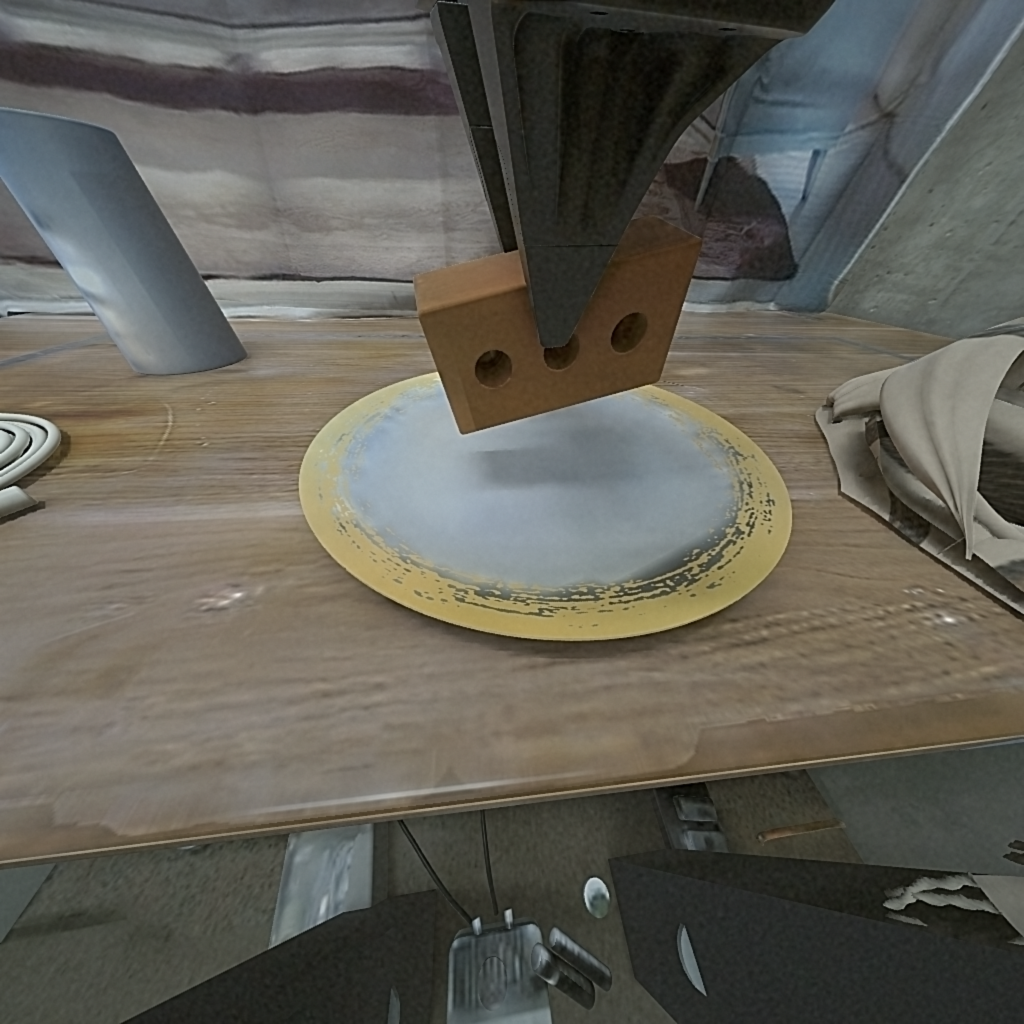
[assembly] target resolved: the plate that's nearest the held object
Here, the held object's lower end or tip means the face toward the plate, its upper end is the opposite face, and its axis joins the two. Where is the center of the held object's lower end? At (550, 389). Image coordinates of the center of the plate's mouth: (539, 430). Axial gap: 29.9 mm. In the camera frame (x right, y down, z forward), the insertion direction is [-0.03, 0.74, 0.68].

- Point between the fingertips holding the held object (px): (537, 324)
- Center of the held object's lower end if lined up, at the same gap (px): (544, 380)
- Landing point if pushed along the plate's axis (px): (544, 441)
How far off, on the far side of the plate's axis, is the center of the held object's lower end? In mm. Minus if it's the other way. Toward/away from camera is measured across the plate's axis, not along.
-13.1
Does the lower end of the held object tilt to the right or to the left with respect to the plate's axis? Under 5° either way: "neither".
Right
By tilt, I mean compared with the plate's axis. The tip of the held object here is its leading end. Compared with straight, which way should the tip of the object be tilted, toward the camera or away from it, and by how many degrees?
Toward the camera, 15°
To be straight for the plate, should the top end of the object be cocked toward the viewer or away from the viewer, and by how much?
Away from the viewer, 15°
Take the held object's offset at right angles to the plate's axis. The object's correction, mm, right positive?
-3.8 mm
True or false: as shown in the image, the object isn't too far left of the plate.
True
